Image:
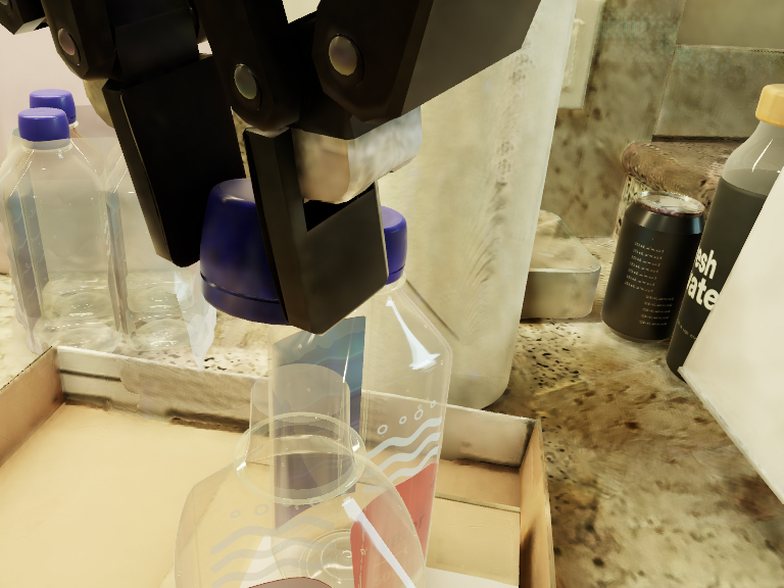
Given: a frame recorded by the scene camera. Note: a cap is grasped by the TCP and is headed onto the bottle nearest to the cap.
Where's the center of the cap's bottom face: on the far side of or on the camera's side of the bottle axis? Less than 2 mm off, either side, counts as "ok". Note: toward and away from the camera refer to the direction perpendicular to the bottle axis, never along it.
camera's side

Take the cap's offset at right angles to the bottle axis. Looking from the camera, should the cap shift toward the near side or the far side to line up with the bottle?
Far side

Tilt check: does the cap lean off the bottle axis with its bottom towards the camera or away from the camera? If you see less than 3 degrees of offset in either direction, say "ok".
towards
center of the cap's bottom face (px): (276, 297)
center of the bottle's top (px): (301, 391)
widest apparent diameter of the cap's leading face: 149 px
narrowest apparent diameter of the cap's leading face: 52 px
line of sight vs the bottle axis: 54 degrees
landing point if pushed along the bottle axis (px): (277, 405)
